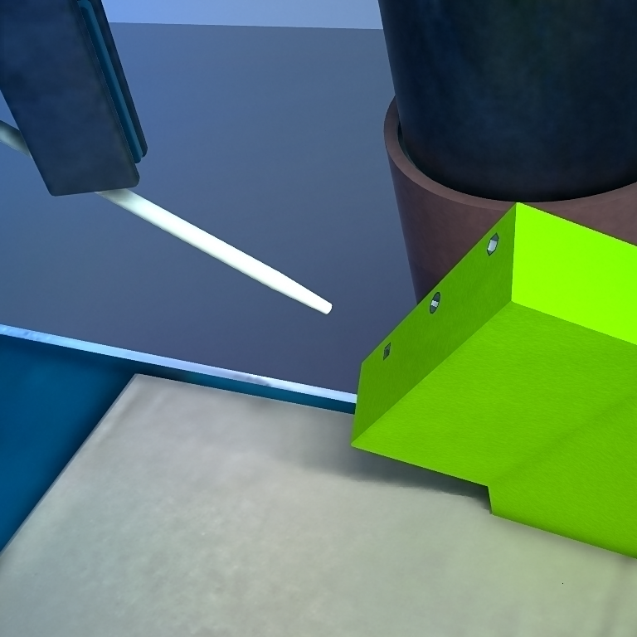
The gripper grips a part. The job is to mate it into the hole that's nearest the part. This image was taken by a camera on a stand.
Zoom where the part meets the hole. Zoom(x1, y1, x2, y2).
zoom(220, 230, 460, 470)
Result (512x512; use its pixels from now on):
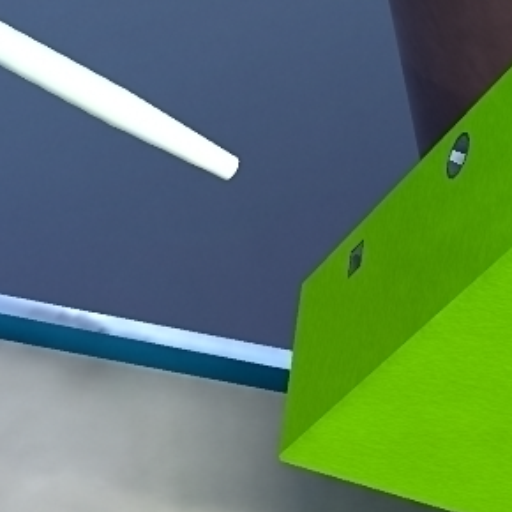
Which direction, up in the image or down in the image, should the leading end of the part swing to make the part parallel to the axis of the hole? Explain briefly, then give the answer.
Leading end at [233, 170]
30 mm back along its center line: [40, 65]
If it were straight, that would be at [17, 99]
The difference has a component of 40.1 px up in the image
At about 7.89 px/mm, that's 40.1 / 7.89 = 5.1 mm
Its tail end leans asin(5.1 / 30) = 10° that way, so its leading end points down in the image
Final answer: Up
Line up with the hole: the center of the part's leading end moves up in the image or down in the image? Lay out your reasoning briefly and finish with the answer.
Leading end at [233, 170], hole at [457, 155]
Gap along the axis ≈ 27.7 mm
Pushed straight in, it lands at [424, 232]
Its miss has a component of 83.6 px down in the image
Scale that way ≈ 7.5 px/mm
Offset = 83.6 / 7.5 = 11.1 mm
Final answer: Up
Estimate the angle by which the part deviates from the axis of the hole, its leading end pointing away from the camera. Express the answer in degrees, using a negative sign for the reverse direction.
9
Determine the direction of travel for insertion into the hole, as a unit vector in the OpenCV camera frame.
[0.92, 0.30, 0.24]
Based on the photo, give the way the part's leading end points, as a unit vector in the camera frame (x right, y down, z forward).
[0.81, 0.44, 0.39]
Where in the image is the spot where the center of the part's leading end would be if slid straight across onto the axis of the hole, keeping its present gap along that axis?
[266, 90]
